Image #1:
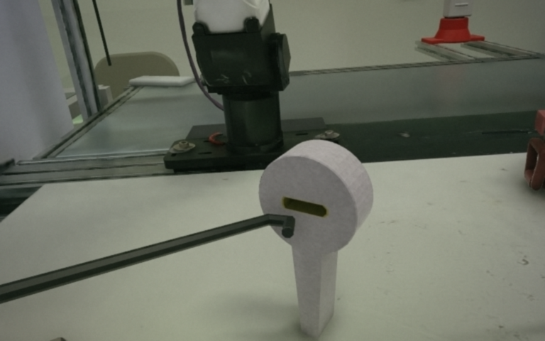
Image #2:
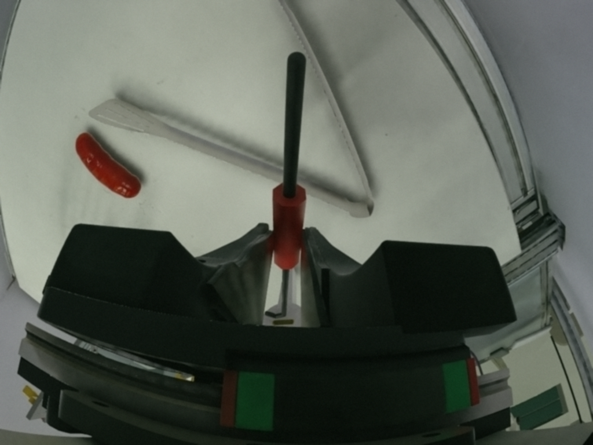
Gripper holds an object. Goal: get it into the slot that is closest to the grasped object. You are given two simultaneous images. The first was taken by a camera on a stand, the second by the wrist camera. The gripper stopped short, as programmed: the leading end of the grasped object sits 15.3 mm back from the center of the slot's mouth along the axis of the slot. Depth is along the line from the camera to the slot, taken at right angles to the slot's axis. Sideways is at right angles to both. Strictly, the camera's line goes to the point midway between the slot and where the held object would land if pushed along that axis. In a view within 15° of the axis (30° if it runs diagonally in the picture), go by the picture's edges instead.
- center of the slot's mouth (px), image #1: [304, 207]
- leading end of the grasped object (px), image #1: [293, 220]
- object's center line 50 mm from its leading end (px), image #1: [190, 250]
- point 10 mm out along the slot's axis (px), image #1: [293, 217]
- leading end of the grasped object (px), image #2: [275, 316]
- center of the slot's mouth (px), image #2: [283, 322]
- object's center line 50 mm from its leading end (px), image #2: [275, 298]
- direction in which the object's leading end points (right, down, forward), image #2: [-0.06, 0.62, 0.78]
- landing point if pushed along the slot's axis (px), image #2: [280, 324]
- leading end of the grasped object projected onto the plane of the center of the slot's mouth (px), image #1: [309, 204]
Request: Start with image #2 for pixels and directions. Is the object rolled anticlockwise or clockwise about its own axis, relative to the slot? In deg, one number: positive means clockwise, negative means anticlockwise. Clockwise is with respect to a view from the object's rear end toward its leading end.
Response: -5
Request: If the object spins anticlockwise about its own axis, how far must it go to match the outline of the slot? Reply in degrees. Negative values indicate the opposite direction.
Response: -5
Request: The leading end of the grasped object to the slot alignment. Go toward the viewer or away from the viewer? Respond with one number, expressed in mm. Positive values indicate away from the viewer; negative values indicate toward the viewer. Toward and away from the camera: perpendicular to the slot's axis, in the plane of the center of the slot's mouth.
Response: 0.4
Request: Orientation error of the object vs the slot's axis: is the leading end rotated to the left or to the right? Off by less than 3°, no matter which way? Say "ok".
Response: left
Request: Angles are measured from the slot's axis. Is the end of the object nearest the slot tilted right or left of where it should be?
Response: left
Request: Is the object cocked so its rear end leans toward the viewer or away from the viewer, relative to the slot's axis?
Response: toward
